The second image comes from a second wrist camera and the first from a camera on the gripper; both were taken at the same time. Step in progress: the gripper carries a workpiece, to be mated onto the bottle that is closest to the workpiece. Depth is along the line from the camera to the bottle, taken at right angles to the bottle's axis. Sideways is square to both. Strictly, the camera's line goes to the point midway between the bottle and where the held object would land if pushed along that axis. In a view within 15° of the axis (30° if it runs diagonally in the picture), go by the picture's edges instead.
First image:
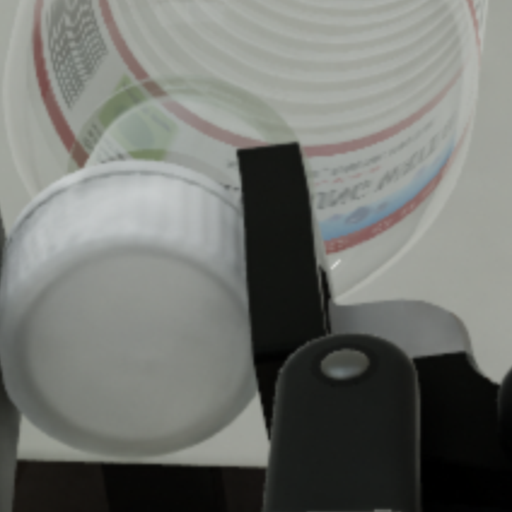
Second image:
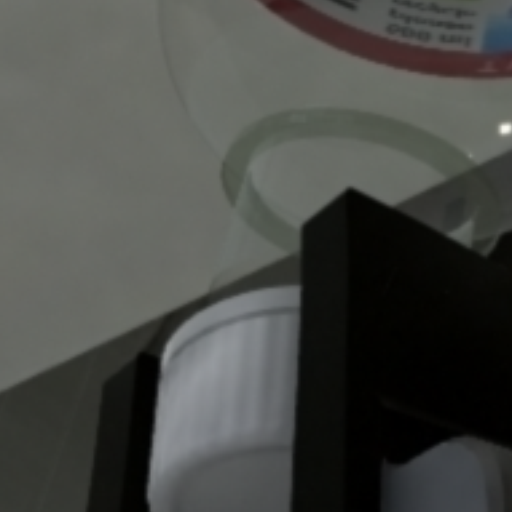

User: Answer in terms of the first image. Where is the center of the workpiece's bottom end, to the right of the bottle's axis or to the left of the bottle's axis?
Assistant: left

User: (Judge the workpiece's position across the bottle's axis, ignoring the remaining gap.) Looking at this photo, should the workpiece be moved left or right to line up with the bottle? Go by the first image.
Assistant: It should be moved right.

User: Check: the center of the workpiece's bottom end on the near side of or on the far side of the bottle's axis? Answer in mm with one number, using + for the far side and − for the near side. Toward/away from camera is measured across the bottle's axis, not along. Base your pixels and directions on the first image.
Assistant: 1

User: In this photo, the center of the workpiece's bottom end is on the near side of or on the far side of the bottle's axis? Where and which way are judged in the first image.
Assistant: far side

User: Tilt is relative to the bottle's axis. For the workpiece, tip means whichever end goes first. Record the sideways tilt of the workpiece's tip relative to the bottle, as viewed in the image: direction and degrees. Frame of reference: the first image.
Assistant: Left, 13°

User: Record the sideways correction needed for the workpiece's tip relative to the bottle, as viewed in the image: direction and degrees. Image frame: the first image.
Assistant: Right, 13°
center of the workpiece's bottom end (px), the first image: (133, 273)
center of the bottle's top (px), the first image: (188, 195)
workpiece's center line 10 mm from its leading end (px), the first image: (132, 326)
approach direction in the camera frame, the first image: [0.19, -0.33, 0.93]
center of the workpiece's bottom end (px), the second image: (307, 374)
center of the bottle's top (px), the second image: (358, 206)
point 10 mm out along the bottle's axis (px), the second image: (337, 291)
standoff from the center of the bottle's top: 18 mm
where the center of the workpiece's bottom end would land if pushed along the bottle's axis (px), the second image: (346, 214)
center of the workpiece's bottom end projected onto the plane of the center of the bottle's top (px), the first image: (169, 197)
